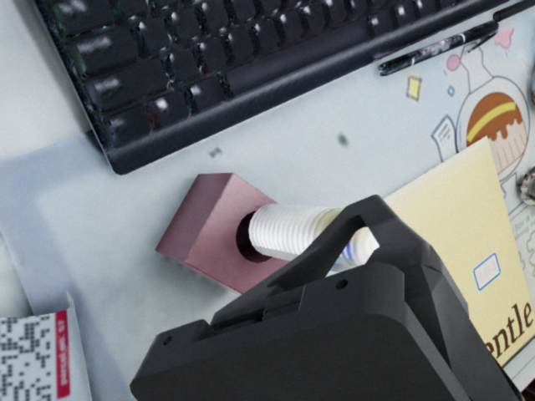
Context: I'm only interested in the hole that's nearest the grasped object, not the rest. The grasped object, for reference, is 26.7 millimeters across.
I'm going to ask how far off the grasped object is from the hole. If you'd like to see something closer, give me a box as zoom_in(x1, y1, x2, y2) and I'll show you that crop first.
zoom_in(170, 100, 390, 320)
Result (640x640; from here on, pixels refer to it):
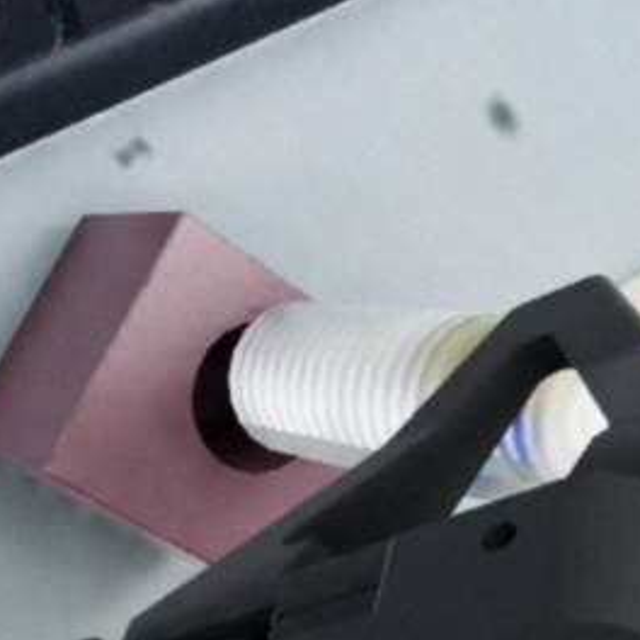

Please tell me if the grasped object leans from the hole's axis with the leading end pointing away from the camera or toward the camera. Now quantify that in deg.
0.9 degrees toward

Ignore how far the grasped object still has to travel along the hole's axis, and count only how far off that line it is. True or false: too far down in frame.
False

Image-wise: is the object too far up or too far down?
Too far up

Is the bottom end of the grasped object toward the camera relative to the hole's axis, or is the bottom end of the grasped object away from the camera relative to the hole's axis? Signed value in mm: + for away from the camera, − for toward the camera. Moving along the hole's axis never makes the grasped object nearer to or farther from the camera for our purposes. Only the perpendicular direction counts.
+1.8

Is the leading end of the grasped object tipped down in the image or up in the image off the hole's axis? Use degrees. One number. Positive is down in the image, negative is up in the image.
+0.6

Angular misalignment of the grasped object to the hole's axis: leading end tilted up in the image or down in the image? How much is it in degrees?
0.6 degrees down

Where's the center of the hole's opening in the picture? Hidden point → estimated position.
(260, 396)

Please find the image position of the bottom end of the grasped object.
(289, 376)

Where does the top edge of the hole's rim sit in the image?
(274, 321)

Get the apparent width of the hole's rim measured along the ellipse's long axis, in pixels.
153

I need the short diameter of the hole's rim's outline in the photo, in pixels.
132

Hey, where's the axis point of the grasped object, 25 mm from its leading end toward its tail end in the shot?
(367, 388)

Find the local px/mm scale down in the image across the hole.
5.5

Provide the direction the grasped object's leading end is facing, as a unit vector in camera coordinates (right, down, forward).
[-0.51, -0.02, 0.86]

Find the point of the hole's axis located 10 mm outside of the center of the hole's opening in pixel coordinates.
(288, 402)

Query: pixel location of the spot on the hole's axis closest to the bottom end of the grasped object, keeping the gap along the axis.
(276, 400)

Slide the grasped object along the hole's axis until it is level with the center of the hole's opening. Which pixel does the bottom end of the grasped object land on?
(273, 374)
